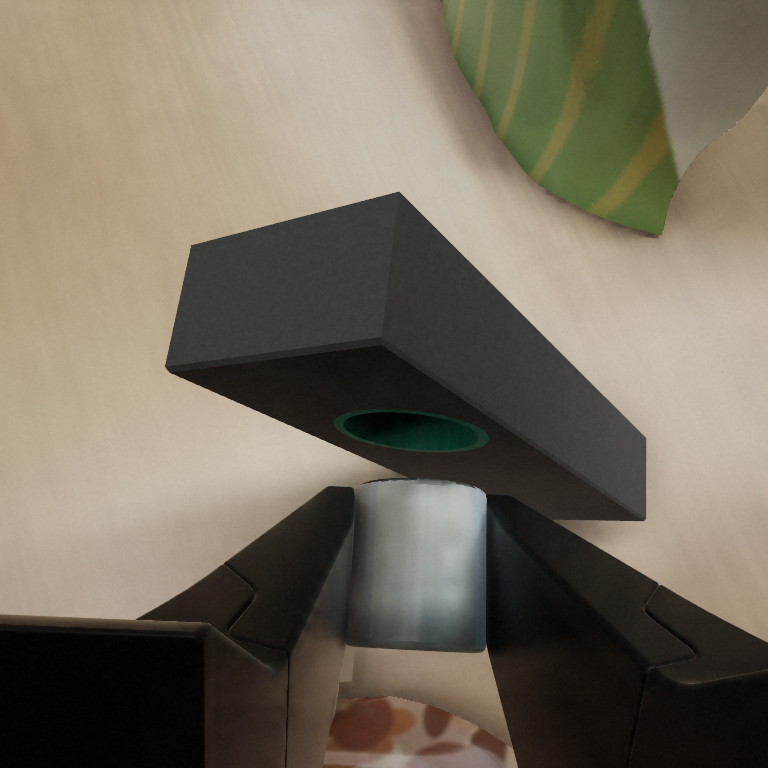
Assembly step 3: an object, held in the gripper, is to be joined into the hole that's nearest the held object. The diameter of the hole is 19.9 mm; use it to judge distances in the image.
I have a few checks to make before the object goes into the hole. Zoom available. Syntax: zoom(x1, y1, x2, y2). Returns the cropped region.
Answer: zoom(250, 270, 620, 640)
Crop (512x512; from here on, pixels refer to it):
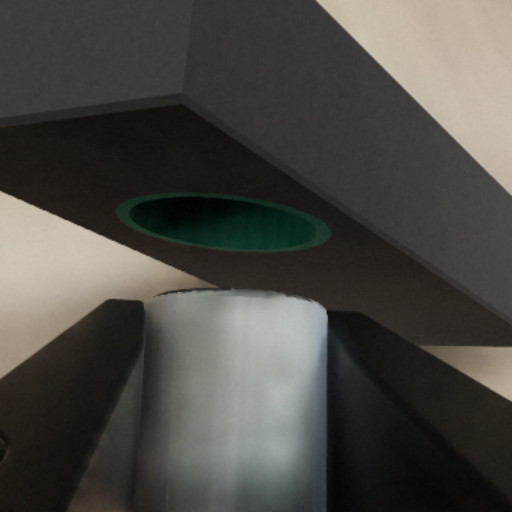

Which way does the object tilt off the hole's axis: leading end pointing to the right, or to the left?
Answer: left

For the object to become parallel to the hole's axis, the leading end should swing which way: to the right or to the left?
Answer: right

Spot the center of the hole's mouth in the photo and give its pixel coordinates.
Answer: (222, 225)

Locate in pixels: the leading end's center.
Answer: (234, 304)

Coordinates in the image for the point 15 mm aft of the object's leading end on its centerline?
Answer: (229, 455)

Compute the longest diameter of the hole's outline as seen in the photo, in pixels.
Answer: 189 px

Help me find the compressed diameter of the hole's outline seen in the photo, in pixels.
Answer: 48 px

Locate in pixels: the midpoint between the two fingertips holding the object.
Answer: (213, 353)

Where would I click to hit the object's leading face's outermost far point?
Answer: (232, 320)

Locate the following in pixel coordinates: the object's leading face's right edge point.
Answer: (327, 309)

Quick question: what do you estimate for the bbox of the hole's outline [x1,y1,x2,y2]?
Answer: [129, 196, 316, 249]

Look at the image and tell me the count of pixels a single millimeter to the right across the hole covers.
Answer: 9.5

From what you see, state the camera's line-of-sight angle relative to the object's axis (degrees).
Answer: 79°

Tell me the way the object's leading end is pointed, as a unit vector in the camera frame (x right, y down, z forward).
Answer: [0.05, -0.95, 0.32]

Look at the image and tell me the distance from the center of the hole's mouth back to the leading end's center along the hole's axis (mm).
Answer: 8.3 mm

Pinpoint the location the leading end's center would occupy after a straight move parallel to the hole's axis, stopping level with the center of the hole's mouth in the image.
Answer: (242, 227)

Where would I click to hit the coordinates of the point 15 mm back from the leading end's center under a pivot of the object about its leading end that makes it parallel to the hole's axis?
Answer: (220, 455)
